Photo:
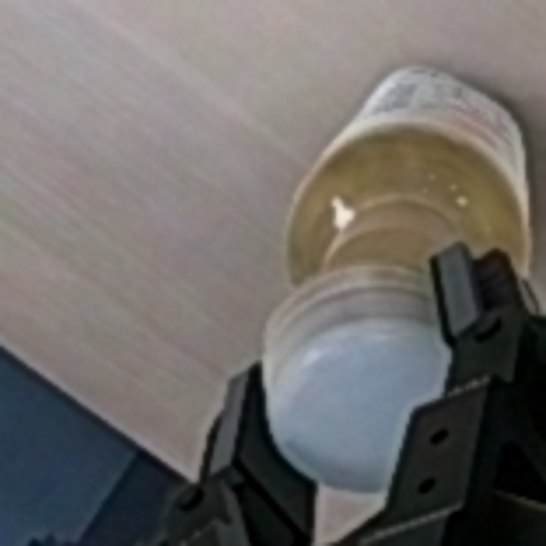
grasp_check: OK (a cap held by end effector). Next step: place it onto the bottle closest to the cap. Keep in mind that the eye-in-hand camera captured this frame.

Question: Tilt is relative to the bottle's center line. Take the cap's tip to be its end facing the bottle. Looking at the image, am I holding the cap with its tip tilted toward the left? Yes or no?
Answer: Yes
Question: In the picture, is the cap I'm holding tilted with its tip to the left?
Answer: Yes
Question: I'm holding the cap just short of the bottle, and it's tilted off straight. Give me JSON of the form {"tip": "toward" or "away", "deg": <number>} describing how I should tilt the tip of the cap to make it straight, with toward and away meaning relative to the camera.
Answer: {"tip": "away", "deg": 11.9}
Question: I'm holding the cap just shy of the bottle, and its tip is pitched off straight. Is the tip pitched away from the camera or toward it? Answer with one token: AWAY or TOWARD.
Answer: TOWARD
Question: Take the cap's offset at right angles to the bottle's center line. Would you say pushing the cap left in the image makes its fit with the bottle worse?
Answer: Yes
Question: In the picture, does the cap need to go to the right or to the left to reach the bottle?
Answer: It needs to go to the right.
